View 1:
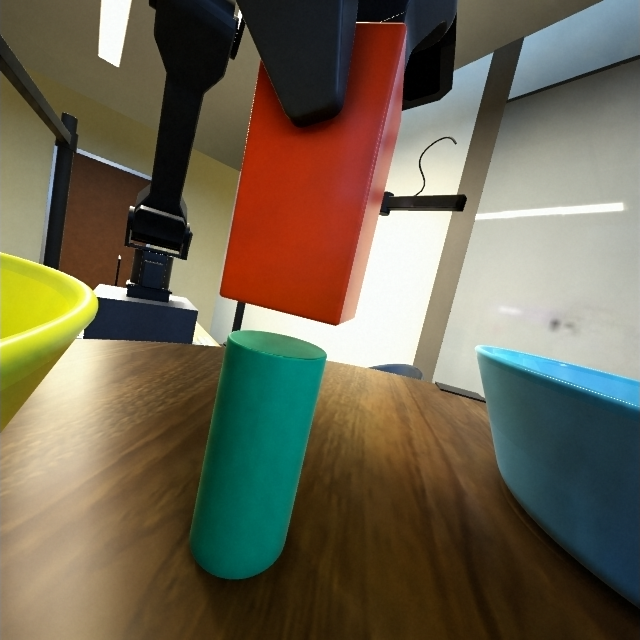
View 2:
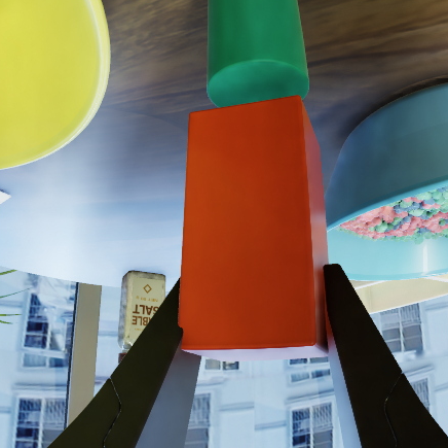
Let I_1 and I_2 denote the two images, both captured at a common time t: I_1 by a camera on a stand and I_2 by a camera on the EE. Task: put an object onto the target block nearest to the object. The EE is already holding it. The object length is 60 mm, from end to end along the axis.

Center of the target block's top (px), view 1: (279,342)
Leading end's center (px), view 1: (295,309)
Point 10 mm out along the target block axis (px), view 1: (287,308)
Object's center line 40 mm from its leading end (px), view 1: (329,158)
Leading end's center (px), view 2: (258,129)
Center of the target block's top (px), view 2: (258,91)
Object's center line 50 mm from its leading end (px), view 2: (261,315)
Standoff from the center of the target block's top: 1.04 cm
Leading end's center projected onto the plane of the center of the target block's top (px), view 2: (256,97)
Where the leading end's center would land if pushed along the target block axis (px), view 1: (287,345)
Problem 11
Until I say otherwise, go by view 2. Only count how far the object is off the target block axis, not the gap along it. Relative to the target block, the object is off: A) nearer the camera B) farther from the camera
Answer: B
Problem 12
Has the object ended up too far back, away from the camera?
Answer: Yes
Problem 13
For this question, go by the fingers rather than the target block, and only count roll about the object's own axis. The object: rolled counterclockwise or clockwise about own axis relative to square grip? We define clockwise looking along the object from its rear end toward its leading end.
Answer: Counterclockwise
